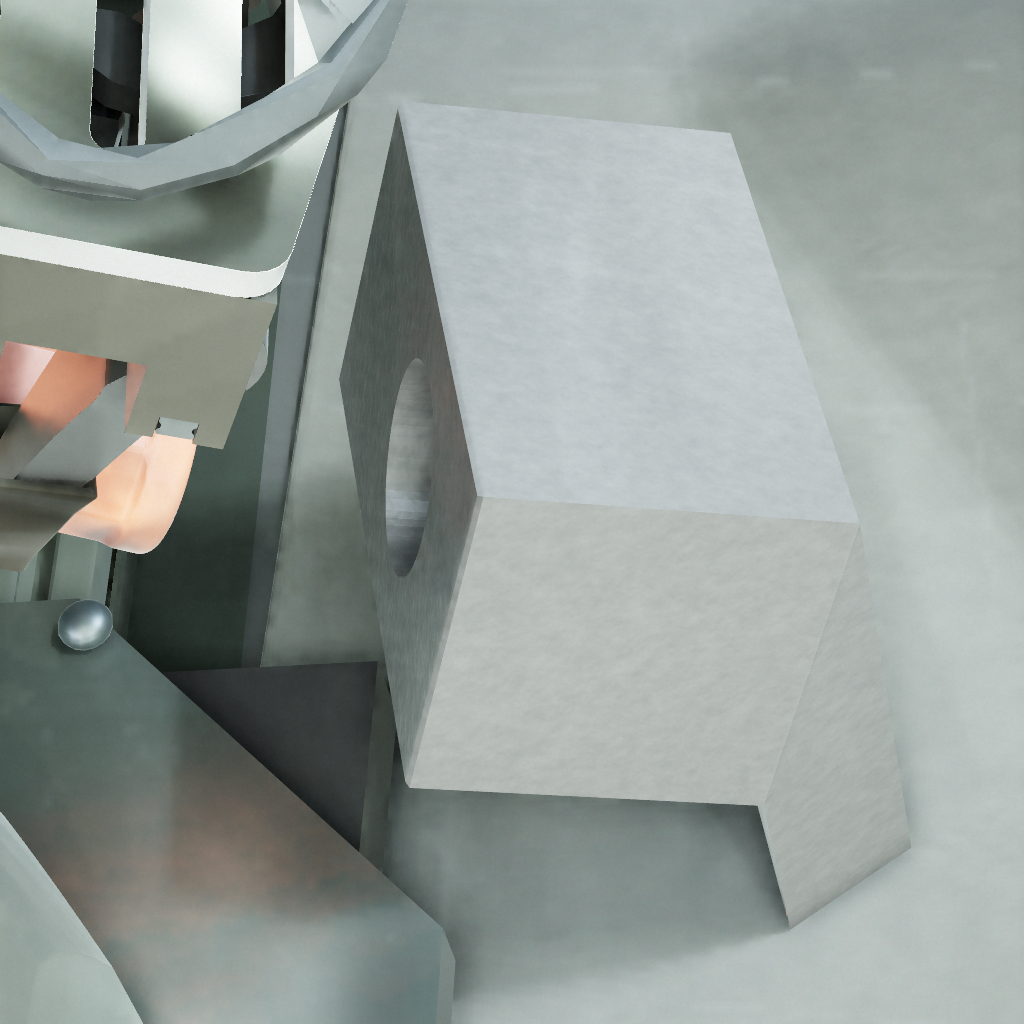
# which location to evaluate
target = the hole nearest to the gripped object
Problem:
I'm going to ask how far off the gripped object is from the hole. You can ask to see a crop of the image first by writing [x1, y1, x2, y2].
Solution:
[30, 260, 470, 700]
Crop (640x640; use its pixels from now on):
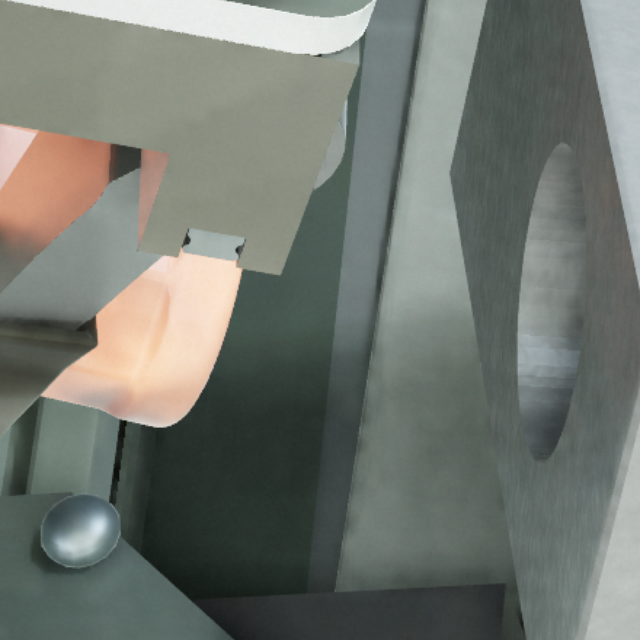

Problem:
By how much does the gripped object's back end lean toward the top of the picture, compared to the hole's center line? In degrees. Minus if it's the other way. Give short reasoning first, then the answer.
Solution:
Leading end at x=209, y=277
10 mm back along its center line: x=104, y=253
If it were straight, that would be at x=100, y=269
The difference has a component of 16.4 px toward the top of the picture
At about 10.93 px/mm, that's 16.4 / 10.93 = 1.5 mm
Its back end leans asin(1.5 / 10) = 9° that way, so its leading end points toward the bottom of the picture
Final answer: 9

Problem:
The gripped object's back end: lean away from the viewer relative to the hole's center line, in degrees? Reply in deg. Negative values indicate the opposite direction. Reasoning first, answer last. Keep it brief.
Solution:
If it were straight, the gripped object would be seen about 82° from end-on
It's seen about 78° from end-on
Its back end leans 82 - 78 = 4° toward the viewer, so its leading end points away from the viewer
Final answer: -4

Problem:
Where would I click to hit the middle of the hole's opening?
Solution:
x=550, y=303

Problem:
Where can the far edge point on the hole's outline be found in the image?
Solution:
x=519, y=300

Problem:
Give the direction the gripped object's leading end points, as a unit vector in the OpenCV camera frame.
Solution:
[0.93, 0.21, 0.31]

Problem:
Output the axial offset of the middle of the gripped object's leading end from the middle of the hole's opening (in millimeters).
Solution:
32.2

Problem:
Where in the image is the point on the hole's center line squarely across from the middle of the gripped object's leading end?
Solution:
x=209, y=278

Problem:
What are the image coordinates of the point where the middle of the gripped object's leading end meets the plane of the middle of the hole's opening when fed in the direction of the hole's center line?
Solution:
x=551, y=302
